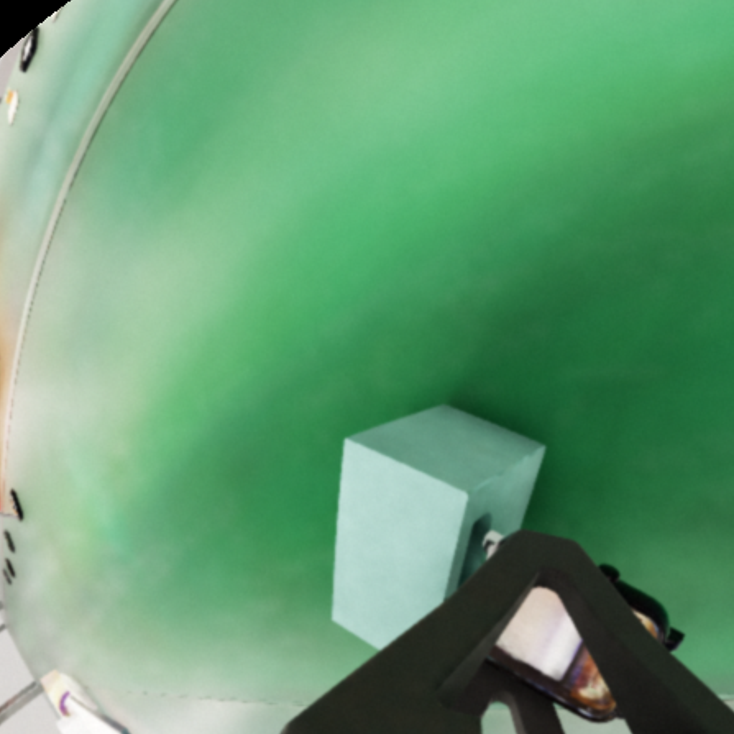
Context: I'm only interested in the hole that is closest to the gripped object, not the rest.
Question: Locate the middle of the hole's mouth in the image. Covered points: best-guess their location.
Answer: (468, 577)

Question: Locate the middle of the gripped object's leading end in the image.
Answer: (472, 579)

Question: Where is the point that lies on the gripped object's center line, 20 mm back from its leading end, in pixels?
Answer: (541, 617)

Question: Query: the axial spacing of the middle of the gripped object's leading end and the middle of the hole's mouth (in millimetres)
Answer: 2.6

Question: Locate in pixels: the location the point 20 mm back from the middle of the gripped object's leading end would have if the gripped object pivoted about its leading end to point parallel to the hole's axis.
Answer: (541, 616)

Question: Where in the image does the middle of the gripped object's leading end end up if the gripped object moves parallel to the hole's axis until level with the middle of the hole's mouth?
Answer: (463, 574)

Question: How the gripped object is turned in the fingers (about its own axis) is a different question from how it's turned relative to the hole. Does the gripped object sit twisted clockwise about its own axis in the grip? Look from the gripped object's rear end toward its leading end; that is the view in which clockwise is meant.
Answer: Yes

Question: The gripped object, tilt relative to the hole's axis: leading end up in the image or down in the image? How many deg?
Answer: 0.8° up

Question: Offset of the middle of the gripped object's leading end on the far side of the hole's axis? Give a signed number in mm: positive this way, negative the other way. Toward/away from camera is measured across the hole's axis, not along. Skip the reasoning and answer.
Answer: -5.0
